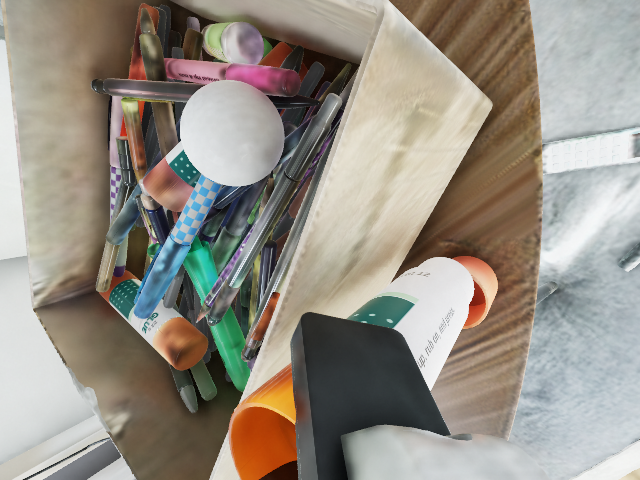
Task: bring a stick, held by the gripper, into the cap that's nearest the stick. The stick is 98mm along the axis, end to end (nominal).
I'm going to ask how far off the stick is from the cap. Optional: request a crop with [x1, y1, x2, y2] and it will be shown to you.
[350, 200, 500, 350]
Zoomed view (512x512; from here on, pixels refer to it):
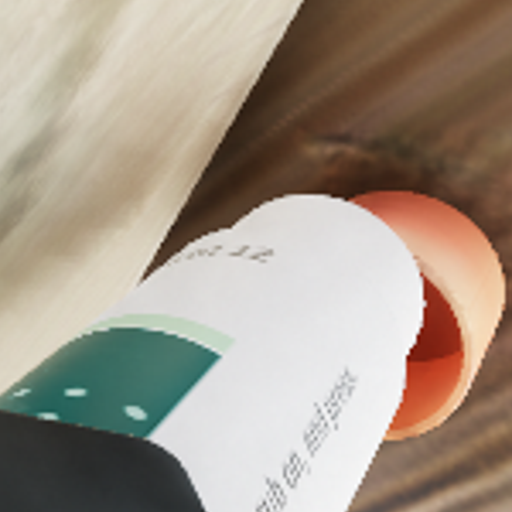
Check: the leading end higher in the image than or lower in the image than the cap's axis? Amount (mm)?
7 mm higher
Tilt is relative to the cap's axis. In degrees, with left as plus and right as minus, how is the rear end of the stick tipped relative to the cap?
-2°
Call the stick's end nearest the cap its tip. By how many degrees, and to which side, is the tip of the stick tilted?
2° to the left
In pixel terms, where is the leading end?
(315, 290)
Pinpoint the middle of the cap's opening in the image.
(355, 338)
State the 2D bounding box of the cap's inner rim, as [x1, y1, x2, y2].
[257, 245, 463, 431]
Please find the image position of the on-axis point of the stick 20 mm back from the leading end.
(266, 350)
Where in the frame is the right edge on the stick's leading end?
(423, 312)
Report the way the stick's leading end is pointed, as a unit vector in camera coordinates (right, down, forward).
[0.57, -0.20, 0.80]
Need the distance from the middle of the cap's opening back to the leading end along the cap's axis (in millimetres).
6
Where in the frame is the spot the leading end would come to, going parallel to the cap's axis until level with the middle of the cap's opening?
(330, 275)
